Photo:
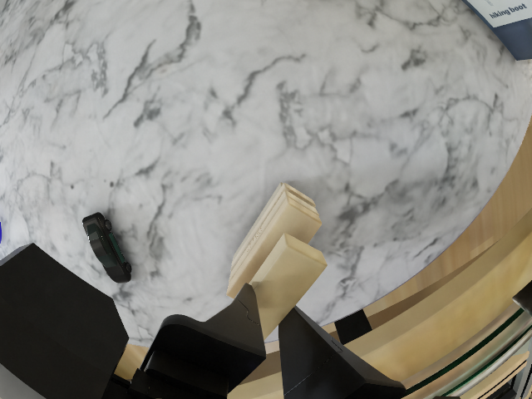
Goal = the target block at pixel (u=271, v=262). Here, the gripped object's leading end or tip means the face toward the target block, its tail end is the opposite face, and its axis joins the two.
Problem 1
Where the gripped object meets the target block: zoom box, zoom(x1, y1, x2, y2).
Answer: zoom(170, 110, 410, 350)
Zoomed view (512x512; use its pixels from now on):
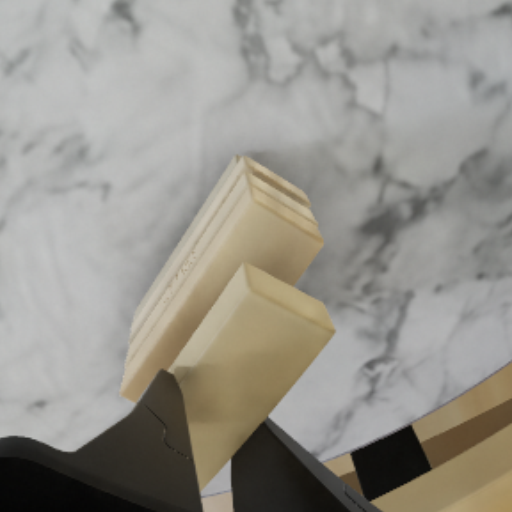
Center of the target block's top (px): [216, 326]
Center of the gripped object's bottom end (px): [205, 389]
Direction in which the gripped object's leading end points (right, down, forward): [-0.03, -0.30, 0.95]
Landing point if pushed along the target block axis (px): [205, 363]
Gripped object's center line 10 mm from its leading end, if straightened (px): [205, 412]

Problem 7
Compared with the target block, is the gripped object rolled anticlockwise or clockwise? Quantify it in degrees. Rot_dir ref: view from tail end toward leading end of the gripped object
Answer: Anticlockwise, 1 deg

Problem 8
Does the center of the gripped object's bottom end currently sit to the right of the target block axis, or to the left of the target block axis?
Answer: Left

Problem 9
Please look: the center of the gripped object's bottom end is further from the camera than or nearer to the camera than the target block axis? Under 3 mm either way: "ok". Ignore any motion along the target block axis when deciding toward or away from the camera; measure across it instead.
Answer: Further

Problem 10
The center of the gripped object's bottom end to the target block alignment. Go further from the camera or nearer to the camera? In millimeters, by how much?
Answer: Nearer, 12.4 mm

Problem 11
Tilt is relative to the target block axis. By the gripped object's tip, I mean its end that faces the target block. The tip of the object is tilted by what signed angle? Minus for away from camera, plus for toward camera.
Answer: +3°

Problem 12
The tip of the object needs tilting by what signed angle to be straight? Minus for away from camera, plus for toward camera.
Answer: -3°

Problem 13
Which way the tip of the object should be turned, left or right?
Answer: It should be turned to the right.
